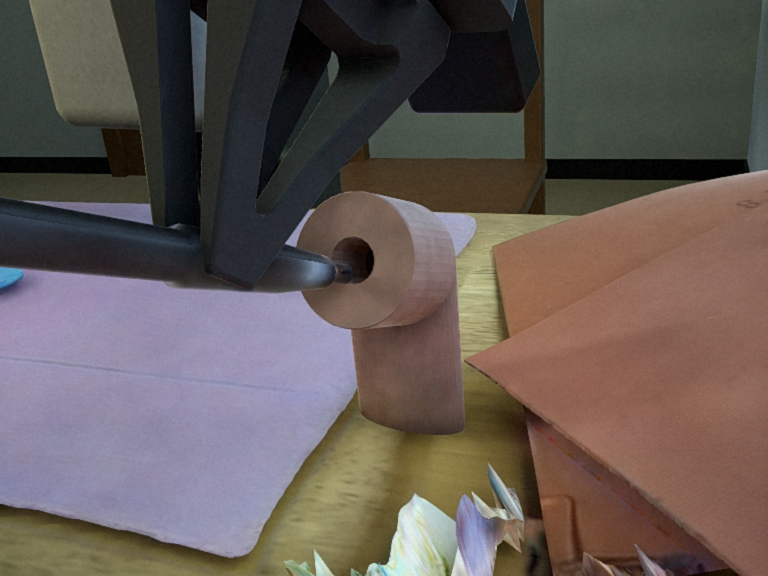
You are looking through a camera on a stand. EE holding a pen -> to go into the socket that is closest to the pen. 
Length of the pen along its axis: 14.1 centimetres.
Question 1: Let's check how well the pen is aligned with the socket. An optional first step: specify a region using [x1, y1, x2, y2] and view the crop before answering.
[270, 210, 410, 350]
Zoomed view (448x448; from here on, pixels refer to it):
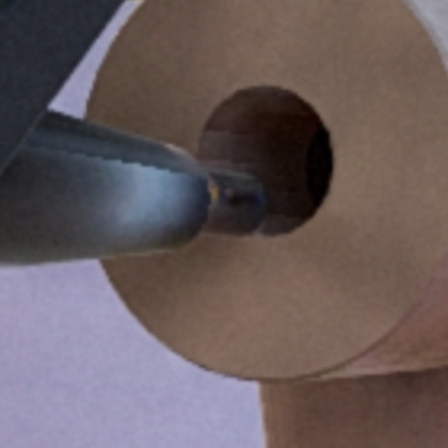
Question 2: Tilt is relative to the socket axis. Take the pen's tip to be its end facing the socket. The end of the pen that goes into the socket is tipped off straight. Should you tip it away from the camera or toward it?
away
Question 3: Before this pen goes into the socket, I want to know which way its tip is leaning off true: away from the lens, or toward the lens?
Toward the lens
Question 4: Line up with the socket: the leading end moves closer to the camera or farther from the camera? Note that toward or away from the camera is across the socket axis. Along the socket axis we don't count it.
closer
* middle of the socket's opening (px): (264, 161)
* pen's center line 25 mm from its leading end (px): (65, 182)
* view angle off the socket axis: 28°
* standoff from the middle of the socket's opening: 2.5 mm
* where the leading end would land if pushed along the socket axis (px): (253, 205)
